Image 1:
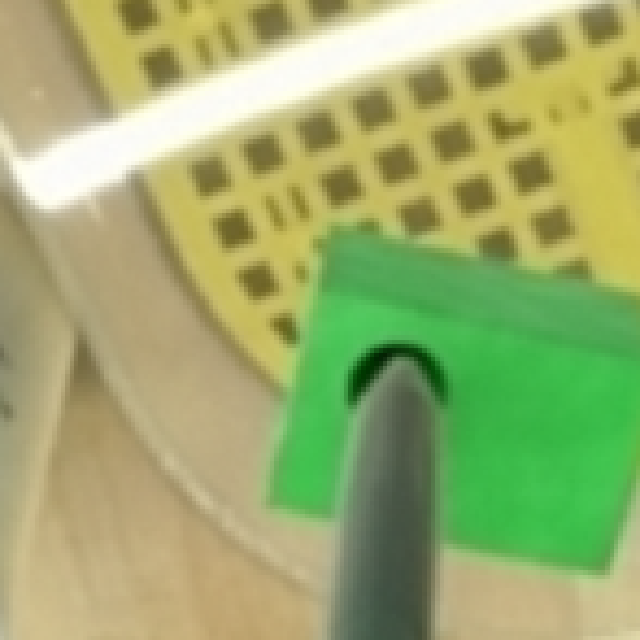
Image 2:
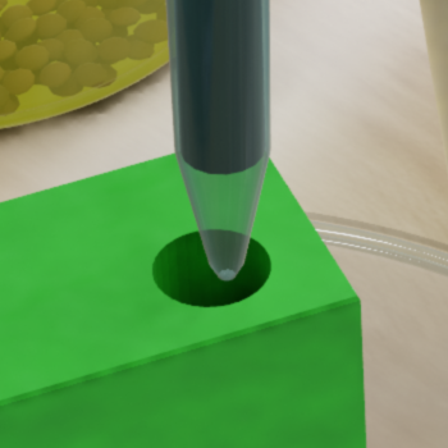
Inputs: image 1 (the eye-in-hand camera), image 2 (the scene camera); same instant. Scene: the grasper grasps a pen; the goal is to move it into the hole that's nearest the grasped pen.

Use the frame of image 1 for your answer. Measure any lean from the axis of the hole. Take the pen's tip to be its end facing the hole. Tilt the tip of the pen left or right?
Left
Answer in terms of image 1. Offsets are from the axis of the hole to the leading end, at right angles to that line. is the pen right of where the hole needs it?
yes
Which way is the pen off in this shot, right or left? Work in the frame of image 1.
It's off to the right.
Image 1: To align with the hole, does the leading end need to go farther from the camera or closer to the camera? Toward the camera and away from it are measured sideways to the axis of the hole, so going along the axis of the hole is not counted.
farther
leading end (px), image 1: (403, 365)
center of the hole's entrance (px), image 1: (397, 390)
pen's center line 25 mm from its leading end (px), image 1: (396, 445)
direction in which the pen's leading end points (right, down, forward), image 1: [-0.03, -0.22, 0.97]
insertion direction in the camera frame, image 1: [-0.06, -0.22, 0.97]
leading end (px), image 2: (226, 275)
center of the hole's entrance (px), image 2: (211, 267)
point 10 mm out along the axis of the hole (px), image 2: (206, 200)
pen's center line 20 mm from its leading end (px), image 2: (222, 134)
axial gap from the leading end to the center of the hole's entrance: 2 mm
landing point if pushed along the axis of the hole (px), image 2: (228, 291)
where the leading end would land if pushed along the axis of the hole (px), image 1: (403, 358)
